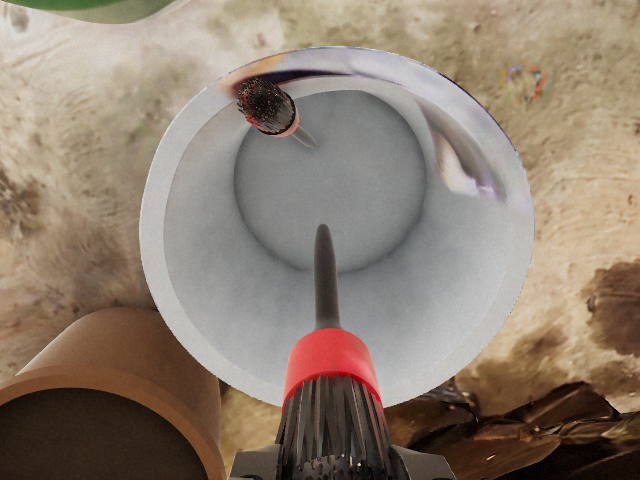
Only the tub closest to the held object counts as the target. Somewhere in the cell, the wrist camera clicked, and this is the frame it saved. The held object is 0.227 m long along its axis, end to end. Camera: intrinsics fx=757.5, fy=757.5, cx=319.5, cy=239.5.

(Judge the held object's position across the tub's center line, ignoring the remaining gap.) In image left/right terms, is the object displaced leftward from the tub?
Yes
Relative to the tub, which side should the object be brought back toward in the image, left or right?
Right
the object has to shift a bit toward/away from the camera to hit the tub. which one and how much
away, 21.4 mm
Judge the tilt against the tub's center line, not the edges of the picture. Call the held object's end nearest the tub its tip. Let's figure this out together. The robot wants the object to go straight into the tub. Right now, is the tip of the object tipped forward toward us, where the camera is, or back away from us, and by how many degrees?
Forward toward us, 2 degrees.
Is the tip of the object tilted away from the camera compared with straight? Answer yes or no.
no
